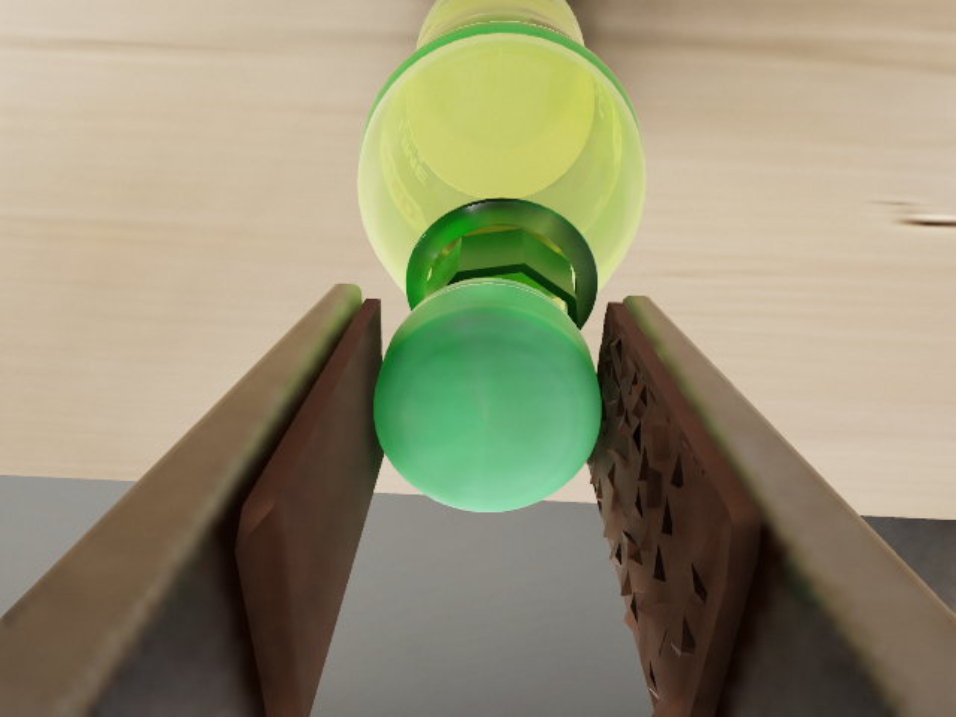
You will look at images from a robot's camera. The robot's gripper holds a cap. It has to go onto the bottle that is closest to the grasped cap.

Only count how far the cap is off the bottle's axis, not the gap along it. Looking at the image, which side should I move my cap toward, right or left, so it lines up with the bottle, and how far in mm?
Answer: Right, 2.0 mm
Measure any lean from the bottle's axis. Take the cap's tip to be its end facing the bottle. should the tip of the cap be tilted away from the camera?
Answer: no
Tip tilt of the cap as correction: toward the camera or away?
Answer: As correction, the tip should be tilted 13° toward the camera.
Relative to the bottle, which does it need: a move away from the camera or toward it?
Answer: toward
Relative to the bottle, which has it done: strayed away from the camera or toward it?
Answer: away
